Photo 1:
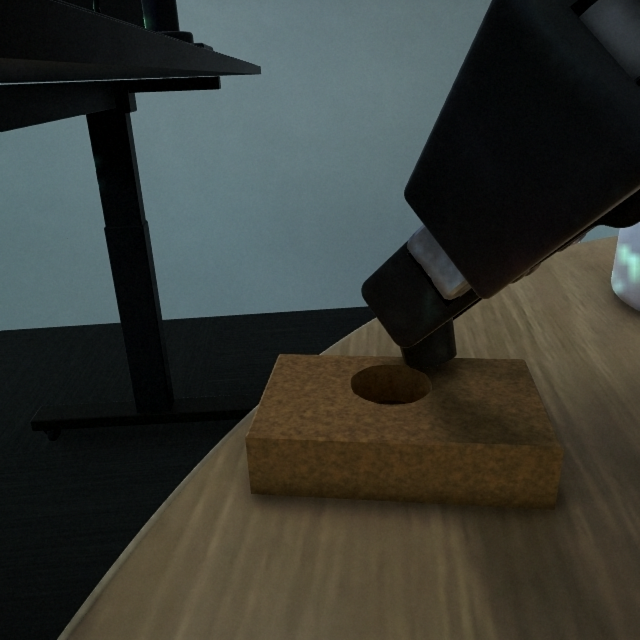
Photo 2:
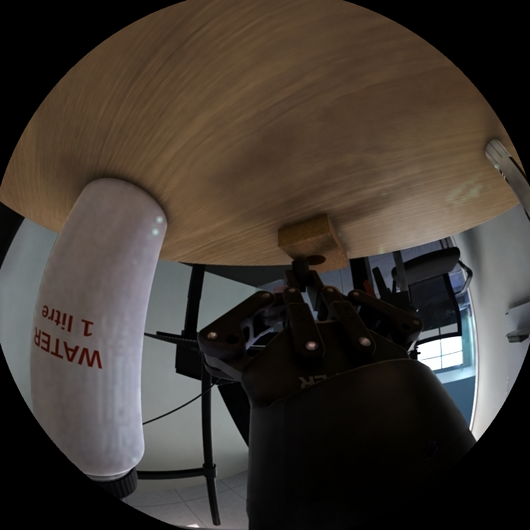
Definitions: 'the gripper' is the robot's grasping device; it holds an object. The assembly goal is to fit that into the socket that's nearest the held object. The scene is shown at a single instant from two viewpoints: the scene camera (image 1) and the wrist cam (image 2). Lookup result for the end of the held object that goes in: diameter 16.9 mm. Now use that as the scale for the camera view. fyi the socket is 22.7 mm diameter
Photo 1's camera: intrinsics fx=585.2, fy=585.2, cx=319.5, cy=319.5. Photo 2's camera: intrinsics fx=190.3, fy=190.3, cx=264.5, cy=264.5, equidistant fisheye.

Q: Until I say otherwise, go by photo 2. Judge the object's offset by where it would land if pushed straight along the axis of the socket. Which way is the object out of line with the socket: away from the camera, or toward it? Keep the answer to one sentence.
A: It is out of line toward the camera.
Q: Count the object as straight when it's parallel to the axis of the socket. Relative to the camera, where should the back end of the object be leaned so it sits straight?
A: Toward the camera
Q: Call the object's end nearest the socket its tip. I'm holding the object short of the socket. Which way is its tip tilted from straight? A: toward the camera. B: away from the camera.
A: A
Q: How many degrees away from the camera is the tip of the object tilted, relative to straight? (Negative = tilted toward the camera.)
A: -14°
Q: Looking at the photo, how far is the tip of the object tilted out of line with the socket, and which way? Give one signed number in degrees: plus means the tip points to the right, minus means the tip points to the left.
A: 3°
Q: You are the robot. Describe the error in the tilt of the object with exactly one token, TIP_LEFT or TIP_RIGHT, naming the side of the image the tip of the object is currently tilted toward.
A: TIP_RIGHT
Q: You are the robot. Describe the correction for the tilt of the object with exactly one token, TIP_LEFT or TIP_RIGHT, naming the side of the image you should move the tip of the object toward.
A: TIP_LEFT
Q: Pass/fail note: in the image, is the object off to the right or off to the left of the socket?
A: Off to the left
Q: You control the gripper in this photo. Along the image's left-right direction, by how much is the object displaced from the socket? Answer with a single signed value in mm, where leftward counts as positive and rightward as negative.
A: +14 mm
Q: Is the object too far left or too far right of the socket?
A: left
